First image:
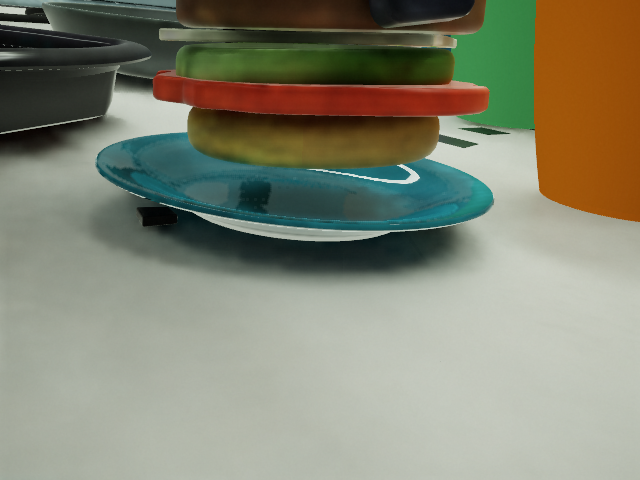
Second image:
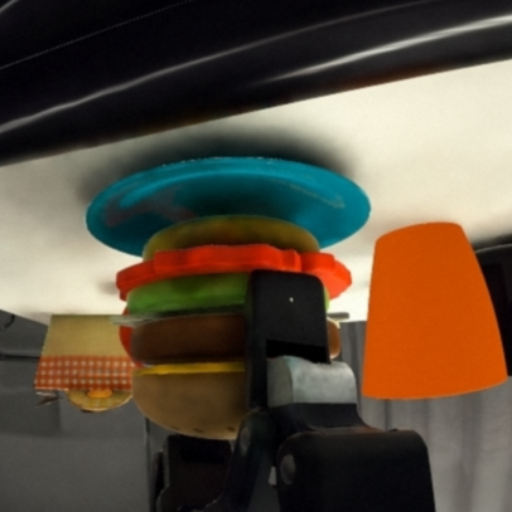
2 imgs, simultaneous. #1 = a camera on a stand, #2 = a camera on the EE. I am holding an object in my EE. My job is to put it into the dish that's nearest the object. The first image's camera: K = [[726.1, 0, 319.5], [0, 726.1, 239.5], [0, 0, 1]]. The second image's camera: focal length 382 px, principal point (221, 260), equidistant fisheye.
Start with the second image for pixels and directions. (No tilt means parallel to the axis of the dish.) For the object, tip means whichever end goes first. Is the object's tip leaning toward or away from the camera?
It's leaning away from the camera.
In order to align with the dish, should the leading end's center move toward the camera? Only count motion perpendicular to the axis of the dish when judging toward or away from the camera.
Yes
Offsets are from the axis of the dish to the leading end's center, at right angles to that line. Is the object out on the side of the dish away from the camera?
Yes
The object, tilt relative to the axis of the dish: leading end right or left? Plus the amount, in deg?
Right, 1 deg
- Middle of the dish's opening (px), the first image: (297, 167)
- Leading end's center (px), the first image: (313, 152)
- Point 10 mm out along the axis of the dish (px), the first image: (301, 128)
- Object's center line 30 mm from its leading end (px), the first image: (316, 28)
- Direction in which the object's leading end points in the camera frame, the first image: [-0.03, 0.96, 0.27]
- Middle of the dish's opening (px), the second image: (229, 230)
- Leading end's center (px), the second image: (231, 247)
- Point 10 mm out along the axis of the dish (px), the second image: (230, 258)
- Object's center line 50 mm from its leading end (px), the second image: (235, 390)
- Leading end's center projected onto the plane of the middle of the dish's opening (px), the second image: (230, 234)
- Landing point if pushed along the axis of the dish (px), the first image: (311, 170)
